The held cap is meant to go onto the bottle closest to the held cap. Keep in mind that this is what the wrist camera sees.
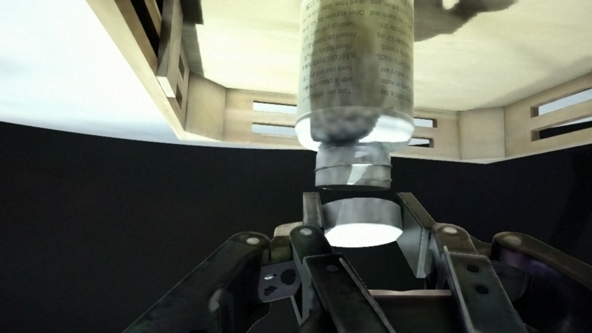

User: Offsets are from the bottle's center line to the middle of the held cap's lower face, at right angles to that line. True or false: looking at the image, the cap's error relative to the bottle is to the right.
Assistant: True

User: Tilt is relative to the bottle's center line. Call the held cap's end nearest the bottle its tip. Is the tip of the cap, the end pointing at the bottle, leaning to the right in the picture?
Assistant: No

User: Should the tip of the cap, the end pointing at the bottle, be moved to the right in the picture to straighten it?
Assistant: Yes

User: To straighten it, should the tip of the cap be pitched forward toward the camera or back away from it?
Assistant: The tip should be pitched forward toward the camera.
